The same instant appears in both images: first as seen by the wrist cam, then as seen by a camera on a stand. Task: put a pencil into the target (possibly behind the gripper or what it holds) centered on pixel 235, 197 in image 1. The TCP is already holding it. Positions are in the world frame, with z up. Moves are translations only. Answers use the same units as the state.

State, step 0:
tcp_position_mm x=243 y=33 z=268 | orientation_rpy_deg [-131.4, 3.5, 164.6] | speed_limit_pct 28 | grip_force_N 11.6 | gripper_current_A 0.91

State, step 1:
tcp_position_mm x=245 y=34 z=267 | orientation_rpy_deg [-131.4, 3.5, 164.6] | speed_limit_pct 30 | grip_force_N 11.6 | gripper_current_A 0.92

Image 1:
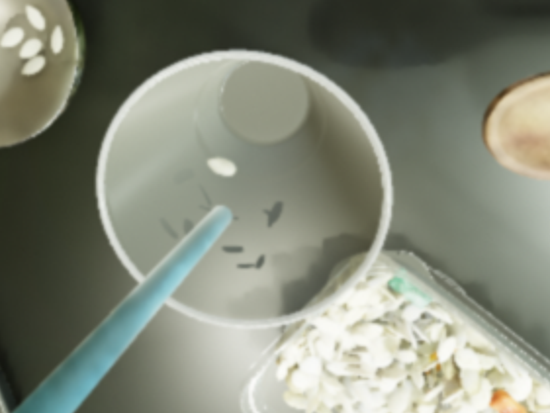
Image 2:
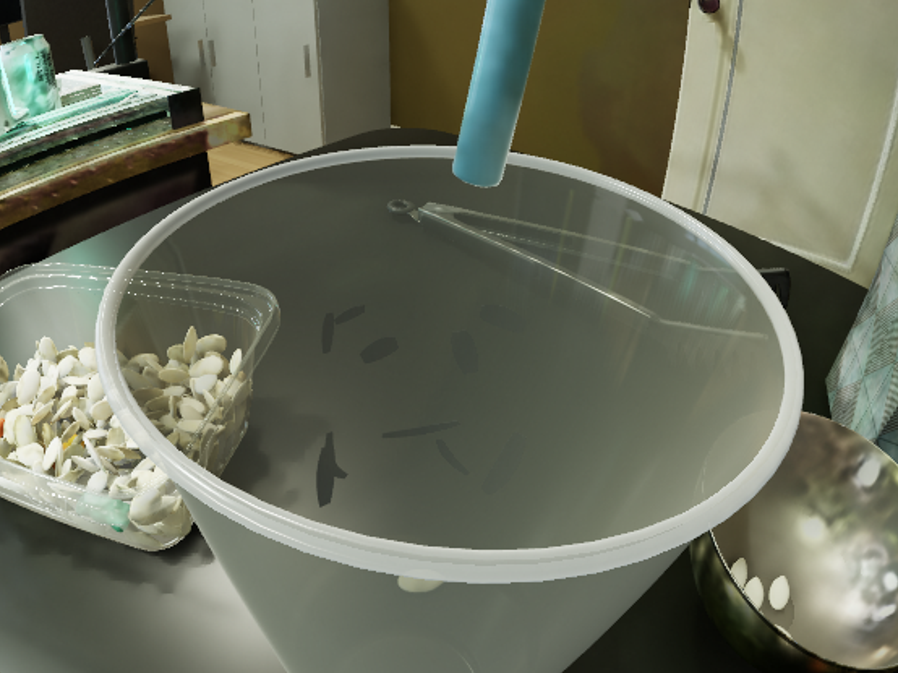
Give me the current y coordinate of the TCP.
34 mm
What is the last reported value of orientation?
[-131.4, 3.5, 164.6]
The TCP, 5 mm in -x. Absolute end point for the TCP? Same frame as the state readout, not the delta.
x=240 y=34 z=267
